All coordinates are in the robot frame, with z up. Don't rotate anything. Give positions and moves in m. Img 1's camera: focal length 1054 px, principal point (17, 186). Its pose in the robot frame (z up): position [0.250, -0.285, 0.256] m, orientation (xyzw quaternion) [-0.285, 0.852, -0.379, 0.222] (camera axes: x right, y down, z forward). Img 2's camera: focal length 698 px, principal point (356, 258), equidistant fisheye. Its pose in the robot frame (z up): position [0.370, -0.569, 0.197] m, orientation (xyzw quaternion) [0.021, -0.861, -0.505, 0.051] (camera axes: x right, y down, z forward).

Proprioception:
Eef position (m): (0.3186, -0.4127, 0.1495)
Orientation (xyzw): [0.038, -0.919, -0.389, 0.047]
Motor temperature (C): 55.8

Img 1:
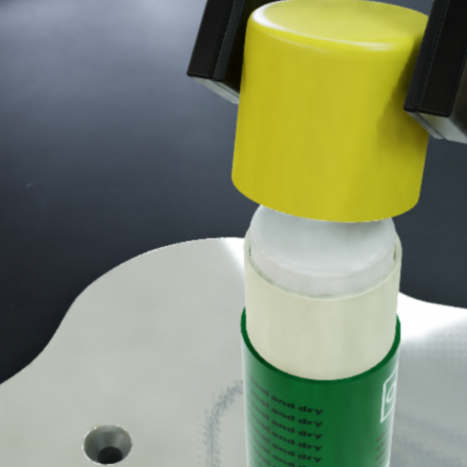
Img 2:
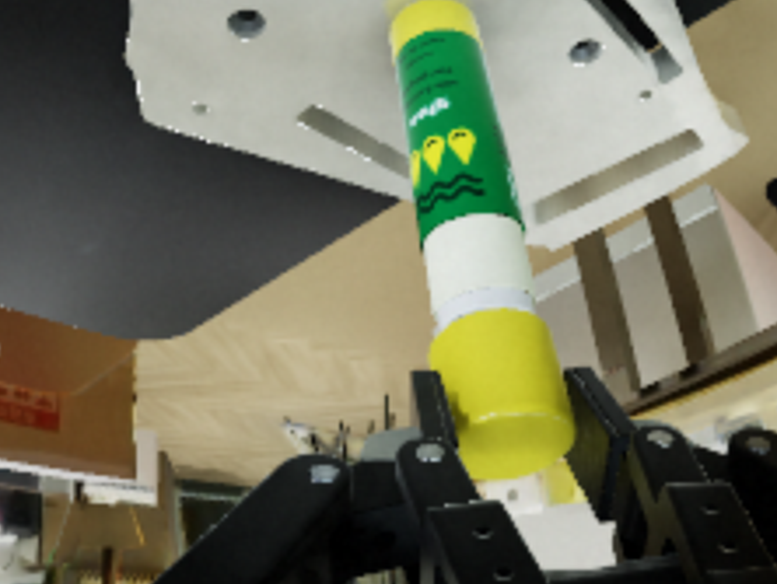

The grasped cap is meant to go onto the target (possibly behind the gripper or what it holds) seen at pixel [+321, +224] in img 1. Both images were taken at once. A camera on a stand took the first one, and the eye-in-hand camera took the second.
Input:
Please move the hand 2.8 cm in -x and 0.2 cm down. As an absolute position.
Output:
(0.2906, -0.4127, 0.1475)
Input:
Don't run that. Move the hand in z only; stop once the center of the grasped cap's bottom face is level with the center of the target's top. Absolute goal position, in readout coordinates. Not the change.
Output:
(0.3186, -0.4127, 0.1424)
